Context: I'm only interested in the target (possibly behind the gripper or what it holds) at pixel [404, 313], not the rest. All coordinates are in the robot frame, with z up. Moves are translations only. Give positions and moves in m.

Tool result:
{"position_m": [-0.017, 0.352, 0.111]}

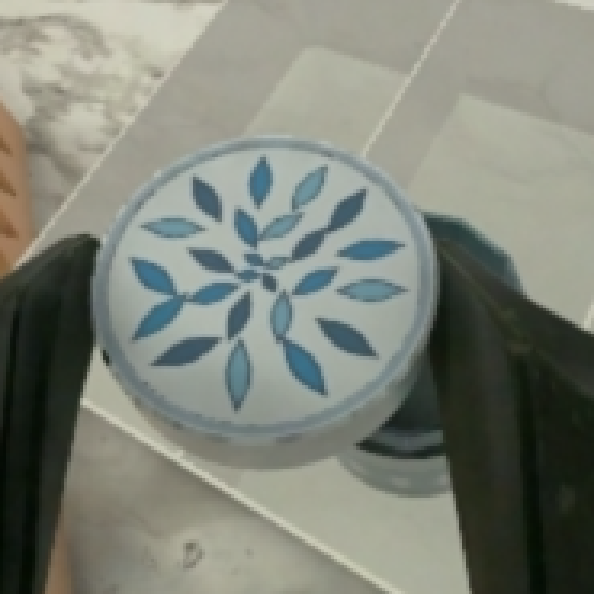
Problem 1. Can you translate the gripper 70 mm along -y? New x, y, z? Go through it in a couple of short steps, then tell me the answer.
Now at [-0.017, 0.352, 0.111]
Move by [0.000, -0.070, 0.000]
x: -0.017 + 0.000 = -0.017
y: 0.352 - 0.070 = 0.282
z: 0.111 + 0.000 = 0.111
Final answer: [-0.017, 0.282, 0.111]
